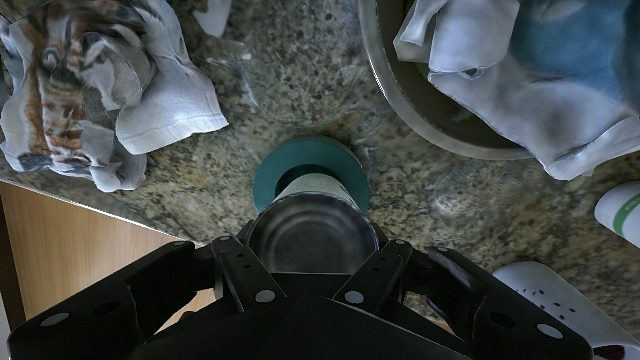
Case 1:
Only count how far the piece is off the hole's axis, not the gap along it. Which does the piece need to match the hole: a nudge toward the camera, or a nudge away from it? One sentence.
It needs a nudge toward the camera.
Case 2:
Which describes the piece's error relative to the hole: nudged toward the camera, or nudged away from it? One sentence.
It's nudged away from the camera.
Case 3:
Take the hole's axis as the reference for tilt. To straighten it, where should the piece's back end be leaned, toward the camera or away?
It should be leaned away from the camera.
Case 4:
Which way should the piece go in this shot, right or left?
It should go left.
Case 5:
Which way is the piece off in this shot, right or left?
It's off to the right.
